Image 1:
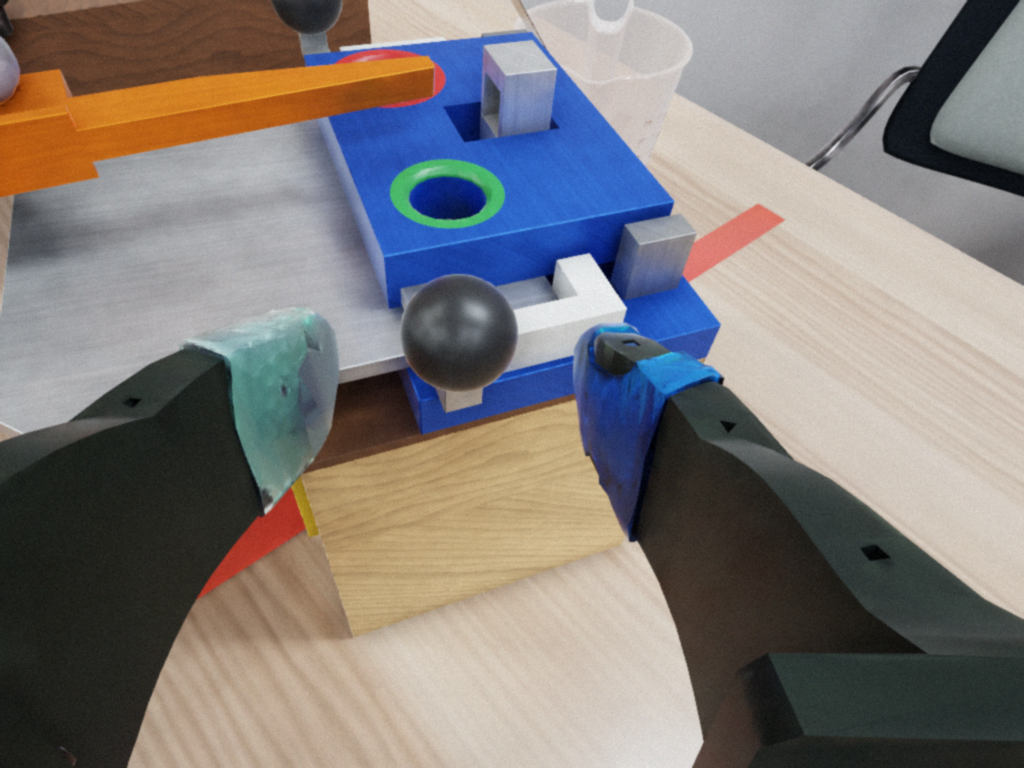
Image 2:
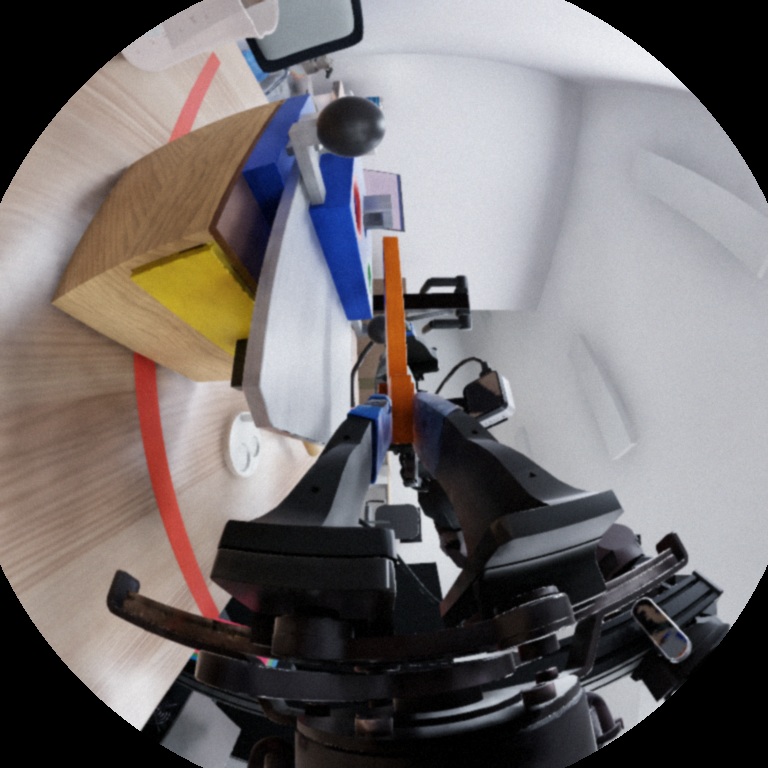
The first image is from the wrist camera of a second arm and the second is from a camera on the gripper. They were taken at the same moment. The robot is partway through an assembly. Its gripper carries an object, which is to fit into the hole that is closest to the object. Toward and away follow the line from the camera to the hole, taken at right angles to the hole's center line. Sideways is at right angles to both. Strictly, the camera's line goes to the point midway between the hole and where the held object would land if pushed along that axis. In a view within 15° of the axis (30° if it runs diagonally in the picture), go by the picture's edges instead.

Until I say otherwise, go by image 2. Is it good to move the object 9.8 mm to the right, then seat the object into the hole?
Not yet. That move goes the wrong way. Tilt the object's tail end 7° nearer to the camera, pivoting on its leading end. Twist it 6° anticlockwise, as seen from its tail end. Shift the object 9.8 mm to the left. Then slide it straight in.
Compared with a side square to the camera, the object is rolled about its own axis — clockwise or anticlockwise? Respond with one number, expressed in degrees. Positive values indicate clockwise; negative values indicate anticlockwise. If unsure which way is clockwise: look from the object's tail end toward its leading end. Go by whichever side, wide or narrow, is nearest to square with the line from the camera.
6
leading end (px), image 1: (431, 75)
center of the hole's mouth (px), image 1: (492, 105)
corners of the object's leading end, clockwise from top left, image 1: (428, 54), (436, 66), (435, 96), (427, 84)
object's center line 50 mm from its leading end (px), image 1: (222, 113)
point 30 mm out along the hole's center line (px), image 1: (380, 119)
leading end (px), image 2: (390, 238)
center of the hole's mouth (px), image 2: (371, 219)
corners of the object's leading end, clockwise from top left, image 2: (382, 235), (398, 236), (397, 241), (382, 241)
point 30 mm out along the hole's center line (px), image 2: (371, 258)
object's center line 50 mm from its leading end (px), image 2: (394, 324)
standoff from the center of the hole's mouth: 16.4 mm
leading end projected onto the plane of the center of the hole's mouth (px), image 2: (389, 219)
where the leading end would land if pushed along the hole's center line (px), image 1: (494, 68)
